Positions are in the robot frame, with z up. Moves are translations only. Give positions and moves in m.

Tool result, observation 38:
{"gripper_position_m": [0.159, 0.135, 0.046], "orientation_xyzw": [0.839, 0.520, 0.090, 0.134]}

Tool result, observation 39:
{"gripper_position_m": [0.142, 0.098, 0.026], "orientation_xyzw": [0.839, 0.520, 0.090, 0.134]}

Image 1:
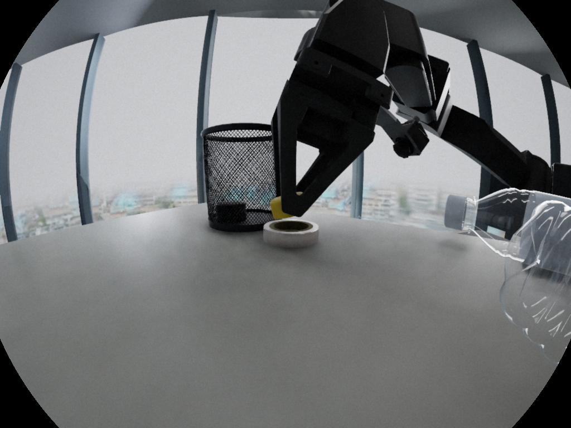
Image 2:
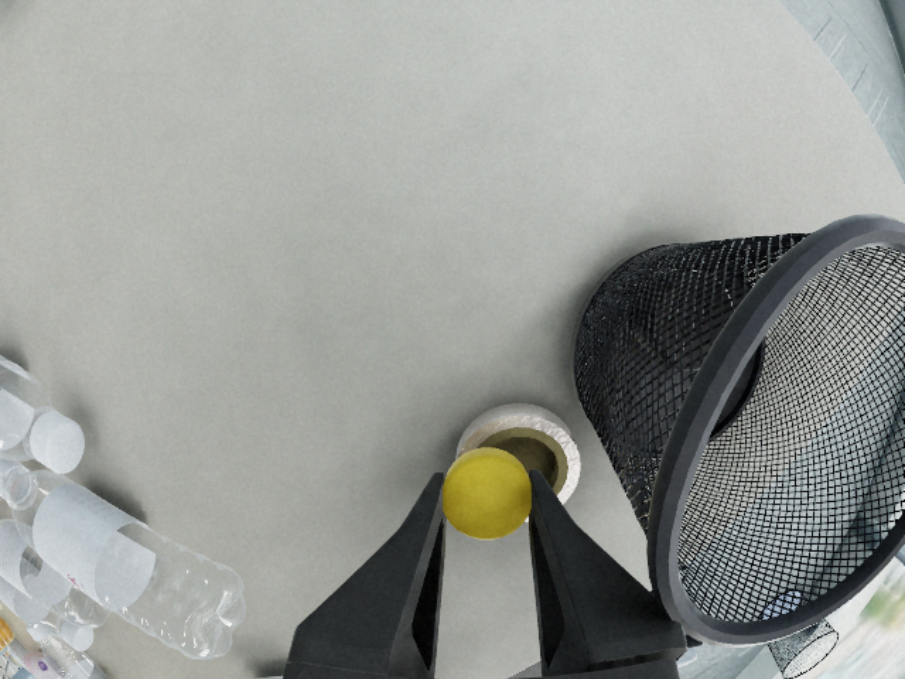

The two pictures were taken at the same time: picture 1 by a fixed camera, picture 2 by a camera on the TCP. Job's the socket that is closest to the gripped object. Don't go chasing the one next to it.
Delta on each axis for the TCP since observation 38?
[-0.017, -0.037, -0.020]
